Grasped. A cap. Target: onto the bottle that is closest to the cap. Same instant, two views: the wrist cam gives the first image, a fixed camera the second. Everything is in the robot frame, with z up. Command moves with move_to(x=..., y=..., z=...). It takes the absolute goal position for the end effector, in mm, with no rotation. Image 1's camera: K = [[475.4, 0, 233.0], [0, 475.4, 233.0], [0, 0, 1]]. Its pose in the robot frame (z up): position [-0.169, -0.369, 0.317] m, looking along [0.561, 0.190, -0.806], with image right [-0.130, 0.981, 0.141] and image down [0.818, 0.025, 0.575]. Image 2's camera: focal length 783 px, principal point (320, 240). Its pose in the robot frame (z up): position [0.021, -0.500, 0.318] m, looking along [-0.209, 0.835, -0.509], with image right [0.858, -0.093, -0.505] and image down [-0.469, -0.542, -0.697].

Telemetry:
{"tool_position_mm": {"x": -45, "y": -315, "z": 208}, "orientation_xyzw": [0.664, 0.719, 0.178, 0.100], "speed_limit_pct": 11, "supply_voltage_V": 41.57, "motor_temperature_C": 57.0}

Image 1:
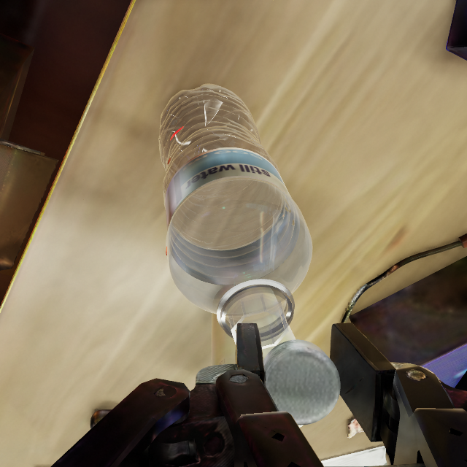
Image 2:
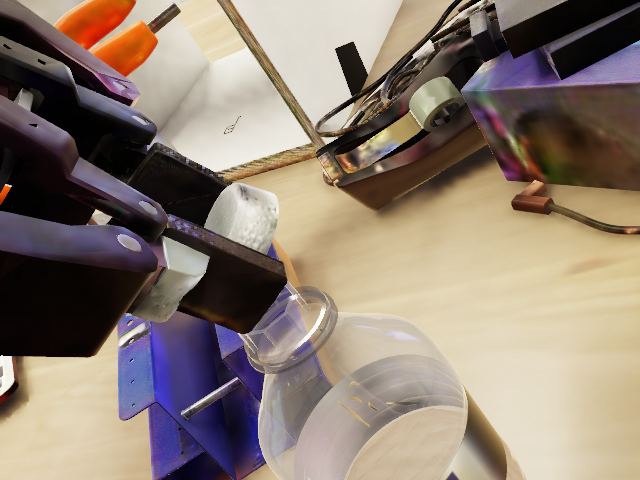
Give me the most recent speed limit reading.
11%
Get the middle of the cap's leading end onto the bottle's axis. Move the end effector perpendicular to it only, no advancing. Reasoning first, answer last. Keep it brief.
Now at {"x": -45, "y": -315, "z": 208}
Move by {"x": -7, "y": -11, "z": 0}
x: -45 - 7 = -52
y: -315 - 11 = -326
z: 208 + 0 = 208
Answer: move_to(x=-52, y=-326, z=208)
